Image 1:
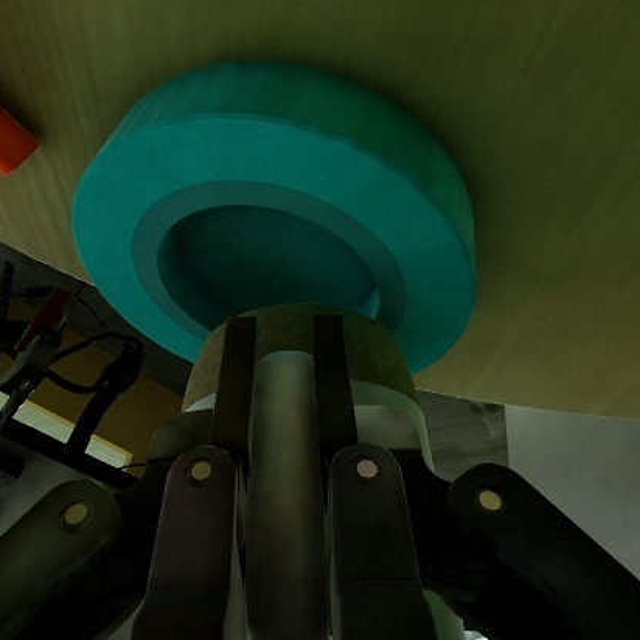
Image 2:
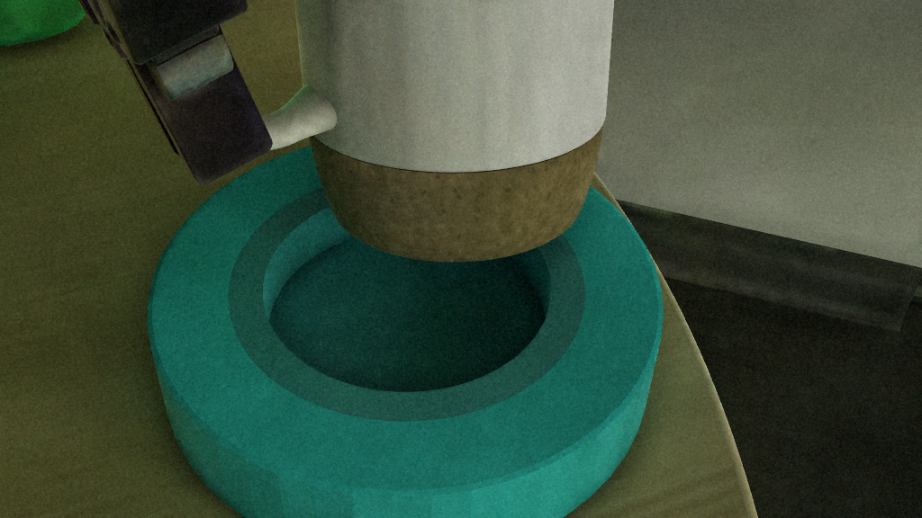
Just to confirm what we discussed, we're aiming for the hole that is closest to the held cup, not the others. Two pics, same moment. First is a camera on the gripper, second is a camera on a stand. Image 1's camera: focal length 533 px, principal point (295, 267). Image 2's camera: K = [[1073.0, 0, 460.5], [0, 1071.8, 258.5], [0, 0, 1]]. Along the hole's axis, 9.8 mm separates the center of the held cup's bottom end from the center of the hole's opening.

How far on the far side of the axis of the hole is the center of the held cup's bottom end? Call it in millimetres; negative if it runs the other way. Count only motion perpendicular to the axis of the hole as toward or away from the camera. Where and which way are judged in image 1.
+21

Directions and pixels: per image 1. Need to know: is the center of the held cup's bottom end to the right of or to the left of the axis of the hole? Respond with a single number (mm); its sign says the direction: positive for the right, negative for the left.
+18

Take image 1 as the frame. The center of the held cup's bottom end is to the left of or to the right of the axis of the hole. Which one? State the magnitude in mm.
18 mm right

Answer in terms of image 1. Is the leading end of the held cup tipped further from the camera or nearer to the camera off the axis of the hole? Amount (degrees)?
2.4° nearer

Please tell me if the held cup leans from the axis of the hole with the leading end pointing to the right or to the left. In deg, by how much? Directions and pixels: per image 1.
13.3° left
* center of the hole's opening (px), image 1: (265, 290)
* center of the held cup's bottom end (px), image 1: (298, 353)
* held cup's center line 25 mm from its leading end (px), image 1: (300, 414)
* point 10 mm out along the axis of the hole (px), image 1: (259, 311)
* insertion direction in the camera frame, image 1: [0.19, -0.73, 0.65]
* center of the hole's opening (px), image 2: (407, 281)
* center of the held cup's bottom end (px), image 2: (456, 204)
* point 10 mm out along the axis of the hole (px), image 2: (407, 256)
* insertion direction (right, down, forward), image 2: [-0.03, 0.73, 0.68]
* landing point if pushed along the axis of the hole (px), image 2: (456, 228)
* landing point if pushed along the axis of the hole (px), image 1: (302, 332)

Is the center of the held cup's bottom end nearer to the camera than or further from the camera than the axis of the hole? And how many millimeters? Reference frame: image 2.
24 mm further

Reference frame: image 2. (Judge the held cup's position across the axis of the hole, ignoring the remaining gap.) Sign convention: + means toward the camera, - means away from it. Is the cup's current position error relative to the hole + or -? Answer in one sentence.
The error is -.

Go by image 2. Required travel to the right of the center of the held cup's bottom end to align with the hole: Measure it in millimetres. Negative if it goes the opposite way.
-14

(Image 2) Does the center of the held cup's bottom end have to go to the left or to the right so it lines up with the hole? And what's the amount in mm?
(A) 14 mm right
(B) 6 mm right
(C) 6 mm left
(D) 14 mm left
D

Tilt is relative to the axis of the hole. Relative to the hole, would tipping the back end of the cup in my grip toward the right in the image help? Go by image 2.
Yes

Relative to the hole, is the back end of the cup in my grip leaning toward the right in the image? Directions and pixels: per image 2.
No
